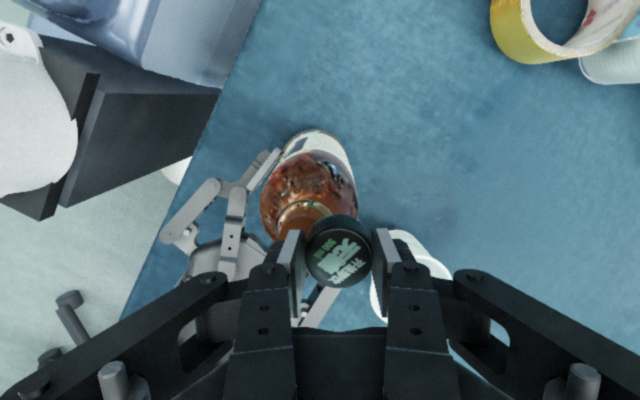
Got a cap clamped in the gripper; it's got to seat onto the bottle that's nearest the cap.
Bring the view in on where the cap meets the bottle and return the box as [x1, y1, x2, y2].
[240, 140, 430, 330]
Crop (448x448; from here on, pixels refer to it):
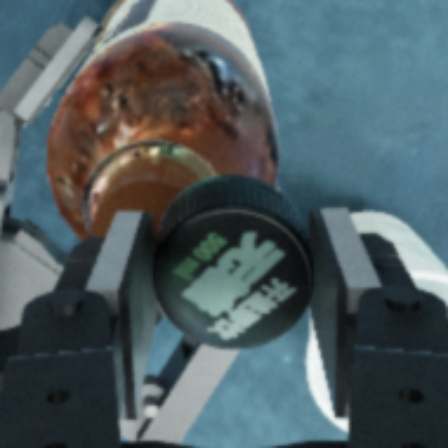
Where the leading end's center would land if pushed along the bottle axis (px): (231, 237)
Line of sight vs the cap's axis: 24 degrees
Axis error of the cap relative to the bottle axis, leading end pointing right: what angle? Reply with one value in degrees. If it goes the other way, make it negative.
0
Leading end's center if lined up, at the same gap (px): (148, 244)
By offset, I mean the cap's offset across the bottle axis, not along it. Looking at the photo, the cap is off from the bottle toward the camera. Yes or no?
Yes
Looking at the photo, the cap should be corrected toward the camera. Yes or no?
No
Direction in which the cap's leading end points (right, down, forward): [0.05, -0.29, 0.96]
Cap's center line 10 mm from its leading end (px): (231, 266)
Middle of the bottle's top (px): (150, 236)
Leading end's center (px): (231, 244)
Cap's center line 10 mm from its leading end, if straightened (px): (231, 266)
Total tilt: 0 degrees
